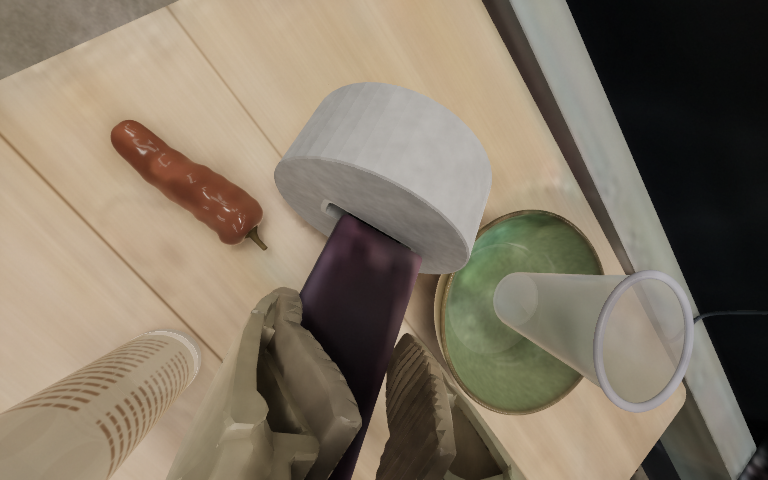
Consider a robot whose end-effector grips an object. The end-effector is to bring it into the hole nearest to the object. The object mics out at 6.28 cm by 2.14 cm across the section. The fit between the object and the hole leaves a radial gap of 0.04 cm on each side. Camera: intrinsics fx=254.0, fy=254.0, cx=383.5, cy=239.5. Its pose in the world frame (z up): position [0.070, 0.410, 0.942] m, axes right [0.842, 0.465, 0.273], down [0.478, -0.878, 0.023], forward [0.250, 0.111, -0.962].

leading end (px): [380, 238]
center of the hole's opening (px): [367, 230]
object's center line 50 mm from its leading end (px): [351, 307]
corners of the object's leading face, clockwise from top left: [346, 211], [424, 256], [409, 261], [337, 221]
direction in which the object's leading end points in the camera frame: [0.35, -0.84, 0.42]
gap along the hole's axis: 1.7 mm
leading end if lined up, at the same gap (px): [366, 232]
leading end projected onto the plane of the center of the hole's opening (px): [381, 236]

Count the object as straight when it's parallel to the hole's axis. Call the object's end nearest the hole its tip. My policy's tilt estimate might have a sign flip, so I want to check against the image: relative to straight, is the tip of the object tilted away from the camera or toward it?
The tip is tilted away from the camera.

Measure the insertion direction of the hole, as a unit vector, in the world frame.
[0.00, 0.97, -0.24]

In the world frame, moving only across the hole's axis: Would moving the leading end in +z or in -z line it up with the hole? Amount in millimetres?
-z, 2.5 mm

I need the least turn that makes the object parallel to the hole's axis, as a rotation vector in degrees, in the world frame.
[5, 0, 0]

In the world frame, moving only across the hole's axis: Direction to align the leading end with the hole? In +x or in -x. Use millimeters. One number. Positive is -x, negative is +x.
10.2

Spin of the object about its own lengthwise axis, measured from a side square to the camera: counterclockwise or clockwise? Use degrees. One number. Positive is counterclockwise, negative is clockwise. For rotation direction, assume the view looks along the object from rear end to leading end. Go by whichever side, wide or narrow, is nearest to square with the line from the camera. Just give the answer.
-16

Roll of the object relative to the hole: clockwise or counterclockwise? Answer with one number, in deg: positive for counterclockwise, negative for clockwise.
0
